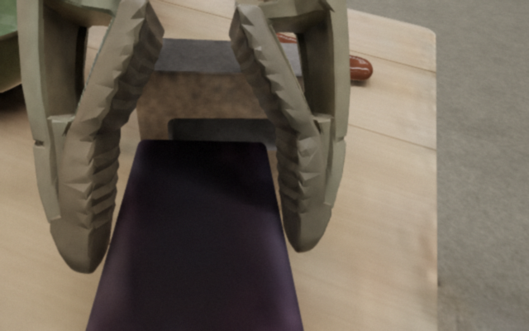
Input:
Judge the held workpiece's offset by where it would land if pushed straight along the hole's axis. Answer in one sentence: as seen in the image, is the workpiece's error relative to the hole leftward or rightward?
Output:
Its error is leftward.
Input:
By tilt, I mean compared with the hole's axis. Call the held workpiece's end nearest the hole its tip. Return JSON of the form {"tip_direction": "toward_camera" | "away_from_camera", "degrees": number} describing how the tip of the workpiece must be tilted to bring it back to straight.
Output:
{"tip_direction": "toward_camera", "degrees": 6}
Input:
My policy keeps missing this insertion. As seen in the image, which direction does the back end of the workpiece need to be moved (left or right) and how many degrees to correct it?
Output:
Right, 3 degrees
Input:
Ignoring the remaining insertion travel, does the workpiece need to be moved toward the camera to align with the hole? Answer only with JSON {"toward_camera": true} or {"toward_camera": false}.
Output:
{"toward_camera": true}
